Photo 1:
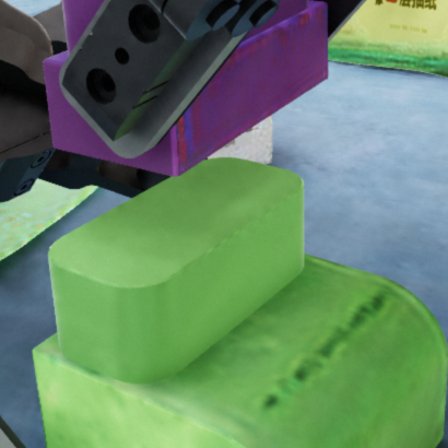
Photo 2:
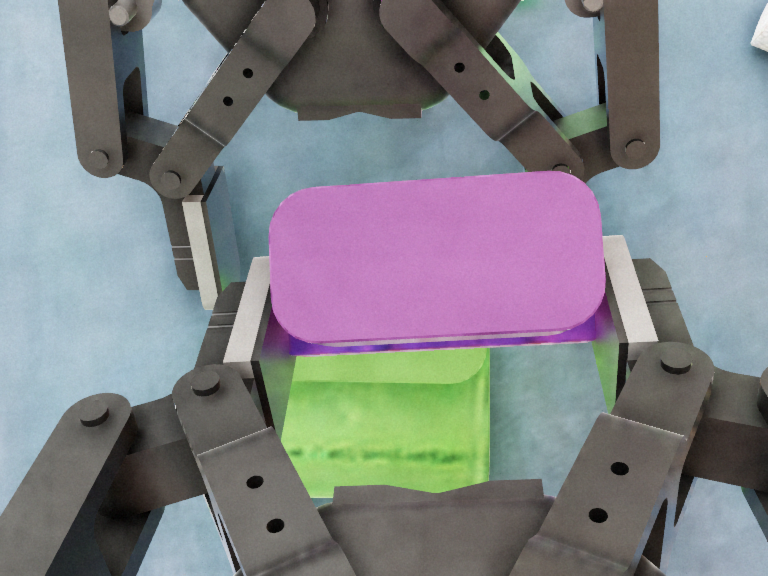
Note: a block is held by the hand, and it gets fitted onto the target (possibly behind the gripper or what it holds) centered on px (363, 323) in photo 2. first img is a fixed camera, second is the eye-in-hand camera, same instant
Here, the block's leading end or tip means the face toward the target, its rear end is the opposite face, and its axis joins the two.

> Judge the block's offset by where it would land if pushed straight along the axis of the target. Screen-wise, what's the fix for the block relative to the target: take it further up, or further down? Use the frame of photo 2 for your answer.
Take it further down on the screen.
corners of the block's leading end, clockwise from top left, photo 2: (298, 220), (577, 202), (586, 342), (303, 357)
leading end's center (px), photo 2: (439, 280)
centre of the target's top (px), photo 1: (185, 211)
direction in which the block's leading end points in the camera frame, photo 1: [0.03, 0.92, 0.40]
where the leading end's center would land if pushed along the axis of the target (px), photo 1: (204, 171)
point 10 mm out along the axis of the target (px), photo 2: (359, 320)
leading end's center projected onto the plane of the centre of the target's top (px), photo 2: (440, 285)

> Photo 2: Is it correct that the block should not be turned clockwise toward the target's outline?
No

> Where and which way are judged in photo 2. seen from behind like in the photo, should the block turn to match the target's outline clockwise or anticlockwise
clockwise

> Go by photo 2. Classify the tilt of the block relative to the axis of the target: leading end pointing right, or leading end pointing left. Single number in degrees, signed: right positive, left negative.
0.7
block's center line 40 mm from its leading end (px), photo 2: (432, 259)

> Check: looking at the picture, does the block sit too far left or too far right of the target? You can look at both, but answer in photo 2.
Too far right
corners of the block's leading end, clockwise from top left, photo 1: (50, 150), (218, 63), (329, 81), (178, 179)
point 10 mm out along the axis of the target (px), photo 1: (183, 167)
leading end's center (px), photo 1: (201, 112)

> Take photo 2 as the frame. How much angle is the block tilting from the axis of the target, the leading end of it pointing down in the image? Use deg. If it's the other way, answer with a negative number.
-0.2

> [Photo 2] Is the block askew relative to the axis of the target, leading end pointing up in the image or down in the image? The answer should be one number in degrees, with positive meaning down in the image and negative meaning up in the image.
-0.2

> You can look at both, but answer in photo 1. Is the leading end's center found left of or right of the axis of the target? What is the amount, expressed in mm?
right, 4.6 mm

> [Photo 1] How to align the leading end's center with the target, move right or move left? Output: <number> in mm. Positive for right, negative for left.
-4.6
